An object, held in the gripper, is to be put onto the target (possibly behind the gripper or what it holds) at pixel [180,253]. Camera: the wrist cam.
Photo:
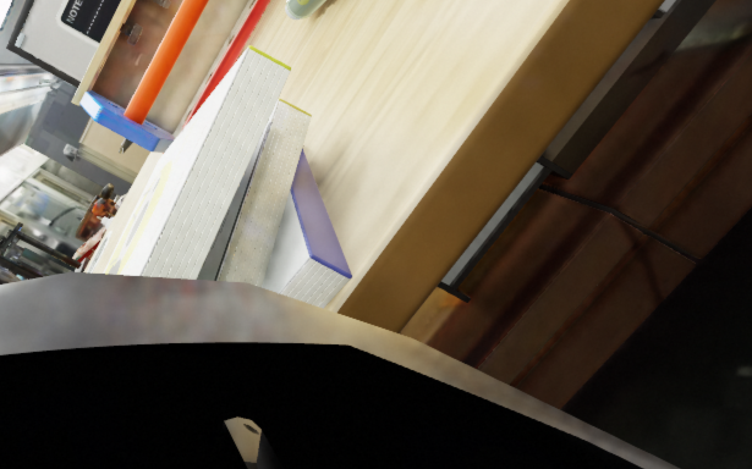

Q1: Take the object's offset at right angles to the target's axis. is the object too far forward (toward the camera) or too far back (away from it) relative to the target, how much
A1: too far forward, 26.9 mm

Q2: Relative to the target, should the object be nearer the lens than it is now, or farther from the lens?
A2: Farther

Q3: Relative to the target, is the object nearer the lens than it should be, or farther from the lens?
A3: Nearer
